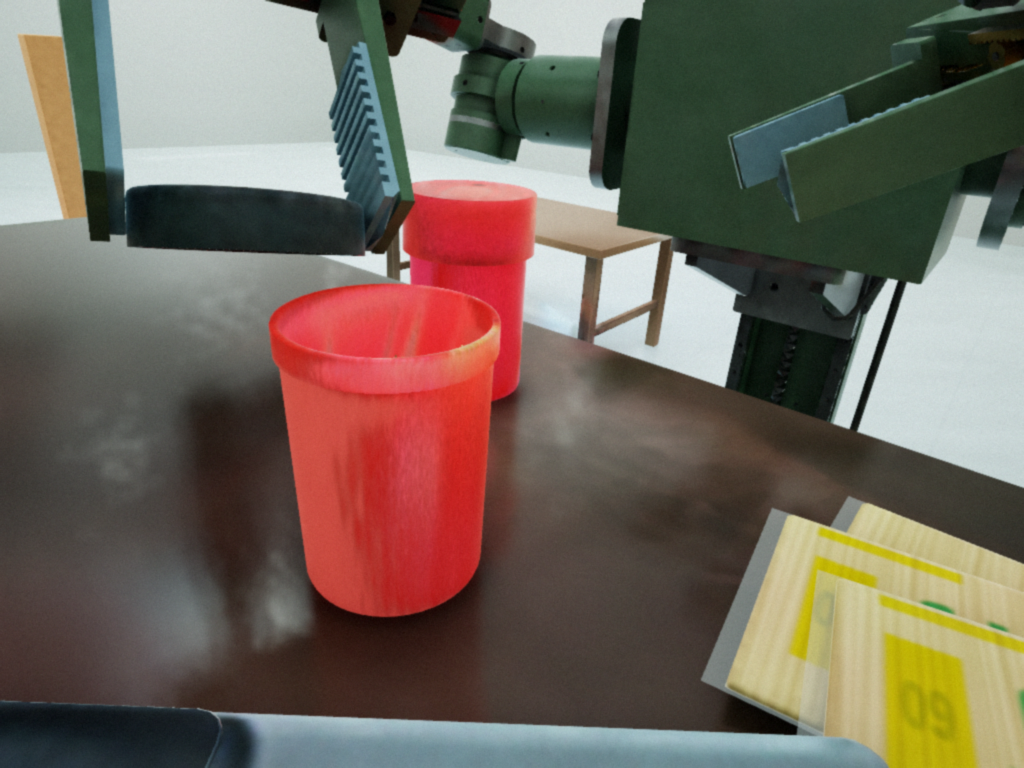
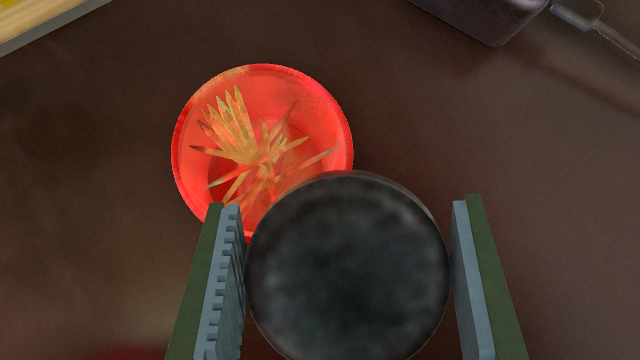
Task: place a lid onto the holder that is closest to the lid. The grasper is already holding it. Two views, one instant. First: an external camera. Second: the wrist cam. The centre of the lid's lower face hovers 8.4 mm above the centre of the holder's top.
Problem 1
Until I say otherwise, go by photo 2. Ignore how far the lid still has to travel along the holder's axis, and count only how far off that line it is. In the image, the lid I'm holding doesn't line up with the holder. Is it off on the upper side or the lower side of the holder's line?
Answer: lower
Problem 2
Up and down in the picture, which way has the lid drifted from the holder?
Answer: Down
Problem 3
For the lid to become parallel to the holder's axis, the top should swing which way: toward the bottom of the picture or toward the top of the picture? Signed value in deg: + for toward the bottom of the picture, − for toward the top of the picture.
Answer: -14
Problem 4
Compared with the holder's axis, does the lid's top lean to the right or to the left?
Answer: Left
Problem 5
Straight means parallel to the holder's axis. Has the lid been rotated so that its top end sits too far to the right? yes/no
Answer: no
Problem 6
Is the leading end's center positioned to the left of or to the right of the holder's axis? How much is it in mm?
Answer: 22.6 mm right
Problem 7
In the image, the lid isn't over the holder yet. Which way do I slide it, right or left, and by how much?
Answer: Left, 22.6 mm
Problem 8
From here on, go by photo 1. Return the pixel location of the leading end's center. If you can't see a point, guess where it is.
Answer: [253, 251]
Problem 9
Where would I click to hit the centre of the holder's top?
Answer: [388, 315]
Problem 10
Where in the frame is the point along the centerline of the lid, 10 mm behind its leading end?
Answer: [252, 208]
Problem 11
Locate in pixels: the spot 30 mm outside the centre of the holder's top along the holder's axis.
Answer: [384, 175]
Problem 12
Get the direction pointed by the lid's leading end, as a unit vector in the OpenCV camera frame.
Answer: [-0.03, 0.98, 0.18]
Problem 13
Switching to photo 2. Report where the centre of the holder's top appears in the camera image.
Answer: [262, 152]
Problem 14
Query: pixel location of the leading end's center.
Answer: [347, 267]
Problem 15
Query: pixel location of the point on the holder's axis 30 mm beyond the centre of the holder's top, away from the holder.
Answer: [260, 135]
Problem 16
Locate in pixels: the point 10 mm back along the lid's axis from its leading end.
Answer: [346, 278]
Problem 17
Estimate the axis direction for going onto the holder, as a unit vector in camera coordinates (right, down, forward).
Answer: [-0.06, 0.10, 0.99]
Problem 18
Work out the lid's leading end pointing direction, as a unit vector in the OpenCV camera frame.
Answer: [0.05, -0.14, 0.99]
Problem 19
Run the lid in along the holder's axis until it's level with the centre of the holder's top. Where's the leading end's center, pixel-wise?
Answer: [344, 267]
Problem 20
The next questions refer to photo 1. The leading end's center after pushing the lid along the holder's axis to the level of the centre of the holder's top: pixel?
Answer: [257, 285]
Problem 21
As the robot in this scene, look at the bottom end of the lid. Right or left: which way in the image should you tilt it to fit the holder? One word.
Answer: right
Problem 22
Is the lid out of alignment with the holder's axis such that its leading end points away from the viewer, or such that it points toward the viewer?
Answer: Toward
